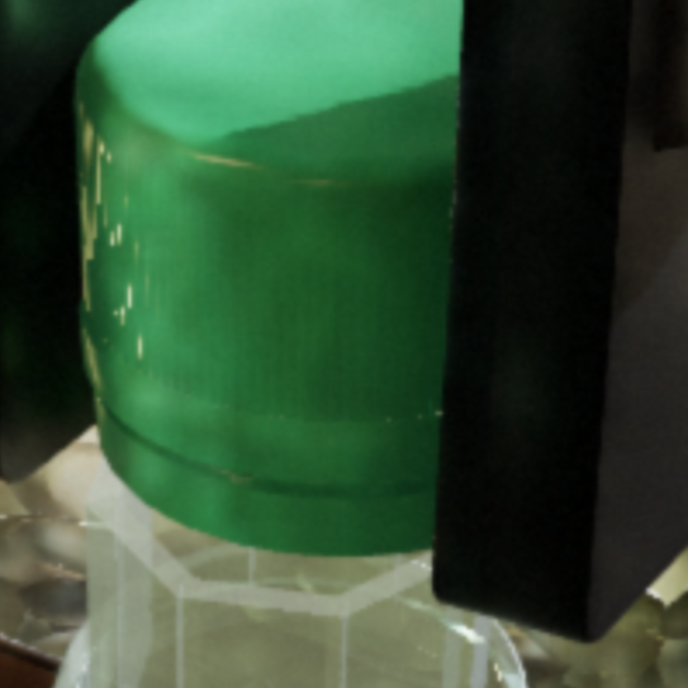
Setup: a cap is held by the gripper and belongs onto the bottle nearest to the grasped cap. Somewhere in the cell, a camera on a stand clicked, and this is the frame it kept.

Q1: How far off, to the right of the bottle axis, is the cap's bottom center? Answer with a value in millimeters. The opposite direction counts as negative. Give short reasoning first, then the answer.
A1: Bottom at (357, 415), bottle at (298, 475)
Gap along the axis ≈ 3.8 mm
Pushed straight on, it lands at (354, 473)
Its miss has a component of 56.8 px right
Scale that way ≈ 20.8 px/mm
Offset = 56.8 / 20.8 = 2.7 mm
Final answer: 2.7
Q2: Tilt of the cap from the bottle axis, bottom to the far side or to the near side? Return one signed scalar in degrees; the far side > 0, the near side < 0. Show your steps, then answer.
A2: If it were straight, the cap would be seen about 50° from end-on
It's seen about 58° from end-on
Its tail end leans 58 - 50 = 8° to the far side, so its bottom points to the near side
Final answer: -8
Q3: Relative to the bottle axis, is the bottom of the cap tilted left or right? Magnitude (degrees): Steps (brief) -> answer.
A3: Bottom at (357, 415)
10 mm back along its center line: (354, 234)
If it were straight, that would be at (363, 250)
The difference has a component of 9.3 px left
At about 21.72 px/mm, that's 9.3 / 21.72 = 0.4 mm
Its tail end leans asin(0.4 / 10) = 2° that way, so its bottom points right
Final answer: Right, 2°
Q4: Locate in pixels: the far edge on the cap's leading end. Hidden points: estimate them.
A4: (360, 286)
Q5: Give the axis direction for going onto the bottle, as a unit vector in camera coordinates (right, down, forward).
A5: [-0.13, 0.79, 0.60]
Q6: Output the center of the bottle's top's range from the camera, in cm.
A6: 17.4 cm
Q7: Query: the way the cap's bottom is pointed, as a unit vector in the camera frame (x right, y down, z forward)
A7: [-0.07, 0.87, 0.50]
